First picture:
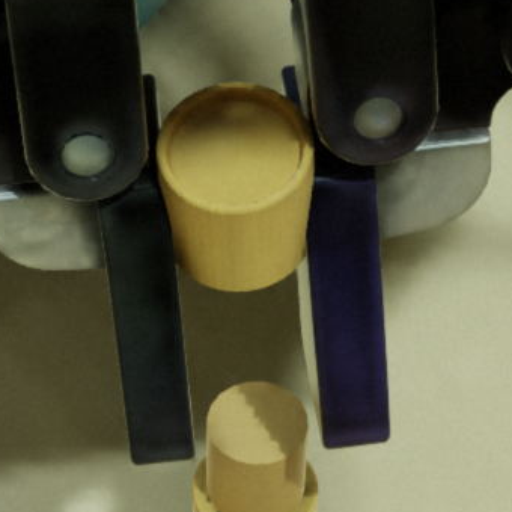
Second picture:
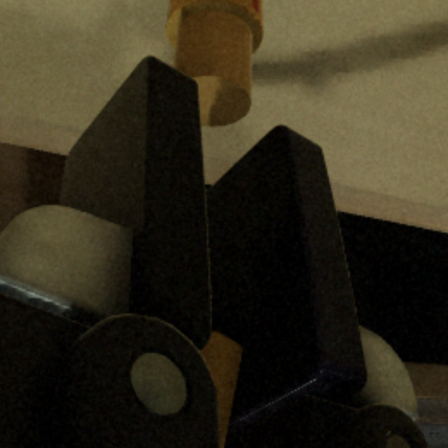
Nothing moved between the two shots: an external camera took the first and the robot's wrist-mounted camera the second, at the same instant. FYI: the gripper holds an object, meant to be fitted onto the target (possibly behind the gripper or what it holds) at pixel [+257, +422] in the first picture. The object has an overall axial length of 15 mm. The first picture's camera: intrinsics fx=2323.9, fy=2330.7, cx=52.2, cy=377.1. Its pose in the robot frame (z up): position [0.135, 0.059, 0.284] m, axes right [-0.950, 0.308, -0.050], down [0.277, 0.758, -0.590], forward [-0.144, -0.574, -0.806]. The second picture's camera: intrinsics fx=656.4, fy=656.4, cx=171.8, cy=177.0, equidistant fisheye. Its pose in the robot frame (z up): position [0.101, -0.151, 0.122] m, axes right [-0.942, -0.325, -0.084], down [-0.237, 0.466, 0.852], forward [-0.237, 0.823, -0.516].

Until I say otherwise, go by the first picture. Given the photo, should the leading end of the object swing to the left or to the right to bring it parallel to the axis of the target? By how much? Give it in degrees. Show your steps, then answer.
Leading end at (239, 229)
10 mm back along its center line: (236, 175)
If it were straight, that would be at (240, 164)
The difference has a component of 4.2 px to the left
At about 10.12 px/mm, that's 4.2 / 10.12 = 0.4 mm
Its rear end leans asin(0.4 / 10) = 2° that way, so its leading end points to the right
Final answer: 2 degrees left
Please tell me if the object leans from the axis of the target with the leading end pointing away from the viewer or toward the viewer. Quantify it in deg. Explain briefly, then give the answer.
If it were straight, the object would be seen about 40° from end-on
It's seen about 32° from end-on
Its rear end leans 40 - 32 = 8° toward the viewer, so its leading end points away from the viewer
Final answer: 8 degrees away
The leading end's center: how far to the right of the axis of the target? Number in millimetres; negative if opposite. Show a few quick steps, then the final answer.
Leading end at (239, 229), target at (257, 422)
Gap along the axis ≈ 34.4 mm
Pushed straight on, it lands at (234, 422)
Its miss has a component of 22.7 px to the left
Scale that way ≈ 8.76 px/mm
Offset = 22.7 / 8.76 = 2.6 mm
Final answer: -2.6
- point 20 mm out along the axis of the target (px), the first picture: (261, 315)
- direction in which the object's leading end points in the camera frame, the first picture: [0.10, 0.47, 0.87]
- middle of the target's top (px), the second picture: (210, 102)
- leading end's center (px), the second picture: (175, 335)
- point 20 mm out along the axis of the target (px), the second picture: (201, 230)
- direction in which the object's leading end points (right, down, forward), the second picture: [0.20, -0.87, 0.44]
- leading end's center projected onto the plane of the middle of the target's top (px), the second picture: (196, 94)
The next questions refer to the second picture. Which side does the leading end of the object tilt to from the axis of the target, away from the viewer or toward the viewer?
toward
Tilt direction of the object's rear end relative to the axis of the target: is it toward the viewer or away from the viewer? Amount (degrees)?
4 degrees away
